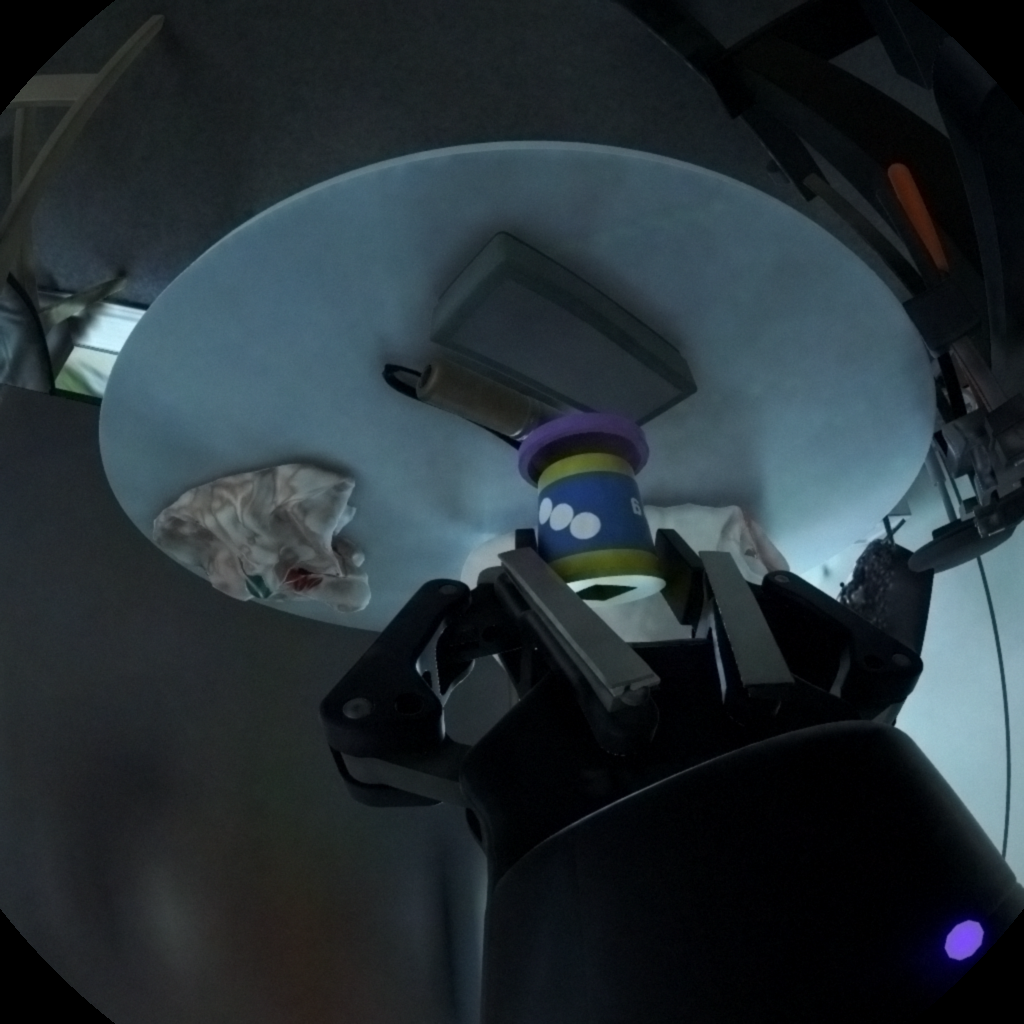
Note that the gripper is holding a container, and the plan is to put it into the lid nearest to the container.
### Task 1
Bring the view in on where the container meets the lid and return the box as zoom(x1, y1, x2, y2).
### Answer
zoom(490, 370, 750, 630)
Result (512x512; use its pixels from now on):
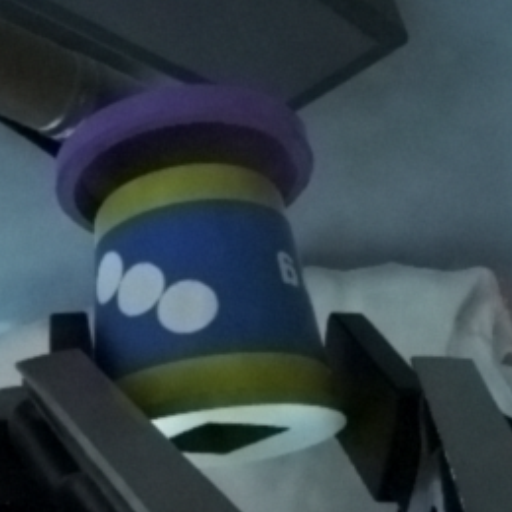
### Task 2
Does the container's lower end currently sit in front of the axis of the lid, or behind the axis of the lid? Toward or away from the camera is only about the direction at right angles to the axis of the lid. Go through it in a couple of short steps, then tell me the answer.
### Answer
Leading end at (188, 210), lid at (185, 187)
Gap along the axis ≈ 2.2 mm
Pushed straight in, it lands at (186, 201)
Its miss has a component of 14.4 px away from the viewer
Scale that way ≈ 2.53 px/mm
Offset = 14.4 / 2.53 = 5.7 mm
Final answer: Behind
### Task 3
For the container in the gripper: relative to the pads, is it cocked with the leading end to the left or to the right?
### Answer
Left
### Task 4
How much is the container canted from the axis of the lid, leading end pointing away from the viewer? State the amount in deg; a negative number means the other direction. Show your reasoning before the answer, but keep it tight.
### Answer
Leading end at (188, 210)
30 mm back along its center line: (206, 352)
If it were straight, that would be at (204, 350)
The difference has a component of 1.4 px away from the viewer
At about 1.83 px/mm, that's 1.4 / 1.83 = 0.8 mm
Its rear end leans asin(0.8 / 30) = 2° that way, so its leading end points toward the viewer
Final answer: -2
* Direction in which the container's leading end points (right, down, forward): [-0.05, -0.91, 0.41]
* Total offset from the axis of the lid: 5.7 mm
